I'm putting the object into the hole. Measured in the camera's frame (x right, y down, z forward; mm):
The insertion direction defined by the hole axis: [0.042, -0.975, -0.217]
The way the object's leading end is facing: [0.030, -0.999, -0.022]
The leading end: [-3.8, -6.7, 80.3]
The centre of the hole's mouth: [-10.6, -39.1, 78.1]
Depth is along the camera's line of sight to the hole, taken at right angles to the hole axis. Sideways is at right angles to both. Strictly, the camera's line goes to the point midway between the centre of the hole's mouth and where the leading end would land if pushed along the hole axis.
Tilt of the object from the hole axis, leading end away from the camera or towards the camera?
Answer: Away
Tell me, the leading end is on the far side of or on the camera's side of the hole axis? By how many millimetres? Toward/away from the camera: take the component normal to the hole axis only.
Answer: 5.6 mm to the camera's side
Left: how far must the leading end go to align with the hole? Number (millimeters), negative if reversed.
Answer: +7.6
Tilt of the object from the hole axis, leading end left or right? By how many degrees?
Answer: 0°
